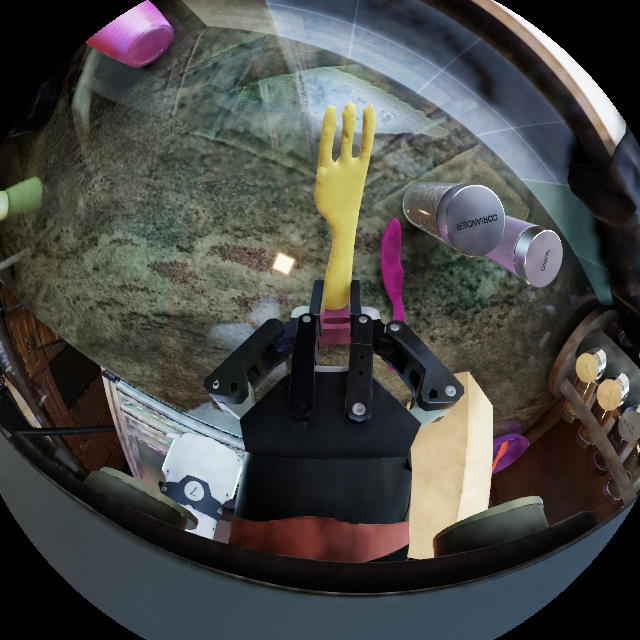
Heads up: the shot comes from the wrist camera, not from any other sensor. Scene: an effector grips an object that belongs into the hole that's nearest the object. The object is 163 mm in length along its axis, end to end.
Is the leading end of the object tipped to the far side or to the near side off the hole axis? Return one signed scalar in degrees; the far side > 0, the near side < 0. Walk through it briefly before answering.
If it were straight, the object would be seen about 30° from end-on
It's seen about 28° from end-on
Its back end leans 30 - 28 = 2° to the near side, so its leading end points to the far side
Final answer: 2
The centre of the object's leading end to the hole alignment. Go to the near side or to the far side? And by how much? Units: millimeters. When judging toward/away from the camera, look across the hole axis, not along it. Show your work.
Leading end at (333, 308), hole at (337, 320)
Gap along the axis ≈ 0.9 mm
Pushed straight in, it lands at (333, 309)
Its miss has a component of 10.9 px to the far side
Scale that way ≈ 1.05 px/mm
Offset = 10.9 / 1.05 = 10.4 mm
Final answer: Near side, 10.4 mm
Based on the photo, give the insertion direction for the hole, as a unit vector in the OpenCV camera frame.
[0.00, 0.45, 0.89]
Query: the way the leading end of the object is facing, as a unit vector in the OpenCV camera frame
[0.01, 0.42, 0.91]
